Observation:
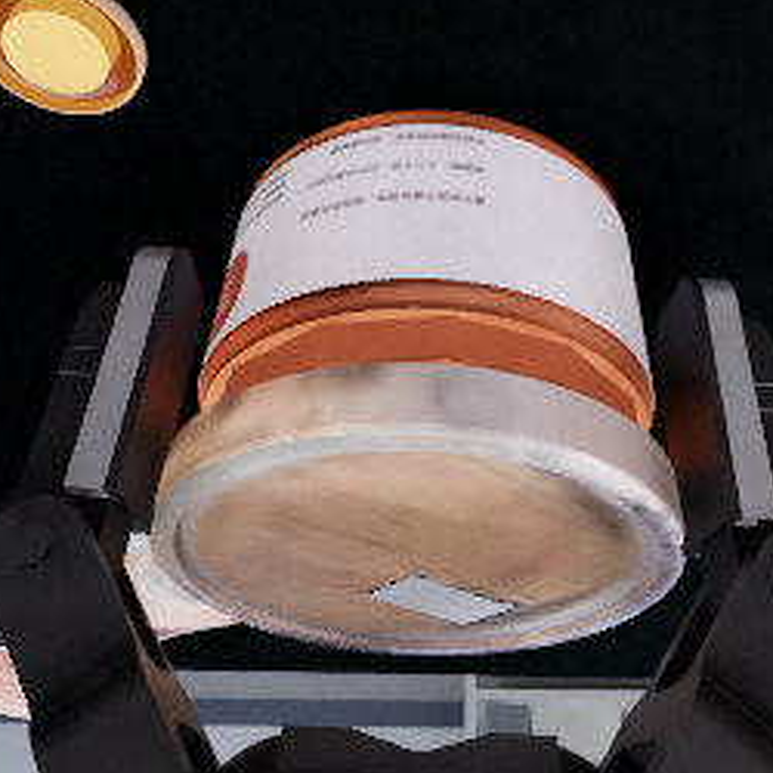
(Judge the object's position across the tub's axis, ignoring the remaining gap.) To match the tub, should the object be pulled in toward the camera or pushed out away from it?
Pushed out
